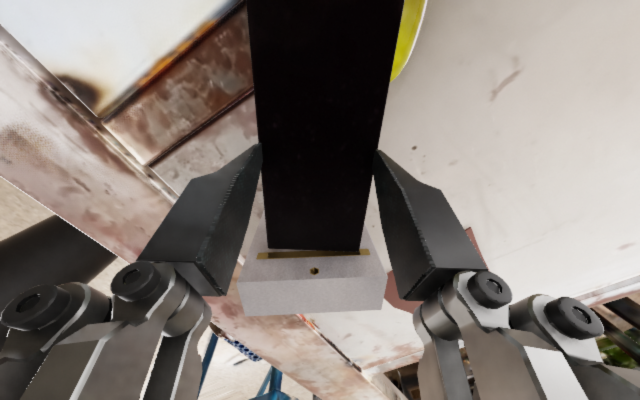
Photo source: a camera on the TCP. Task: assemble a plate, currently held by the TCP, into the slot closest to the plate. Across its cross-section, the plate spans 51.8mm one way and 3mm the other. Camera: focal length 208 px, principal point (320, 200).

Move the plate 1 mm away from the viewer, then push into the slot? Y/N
No. That move goes the wrong way. Tilt the plate's tail end 3° to the left, pivoting on its leading end. Roll it 2° anticlockwise, as seen from its tail end. Move the plate 1 mm toward the viewer. Then push it straight in.

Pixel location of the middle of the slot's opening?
(313, 253)

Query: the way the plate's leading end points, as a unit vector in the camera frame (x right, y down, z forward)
[-0.05, 0.88, 0.47]

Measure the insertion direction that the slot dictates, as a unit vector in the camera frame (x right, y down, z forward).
[0.01, 0.88, 0.47]

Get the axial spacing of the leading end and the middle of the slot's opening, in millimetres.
3

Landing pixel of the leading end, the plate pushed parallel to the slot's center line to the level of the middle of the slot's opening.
(313, 252)

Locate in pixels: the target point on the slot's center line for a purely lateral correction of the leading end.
(313, 250)

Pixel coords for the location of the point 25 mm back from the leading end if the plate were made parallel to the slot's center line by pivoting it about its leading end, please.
(312, 211)

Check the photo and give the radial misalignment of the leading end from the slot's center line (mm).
1
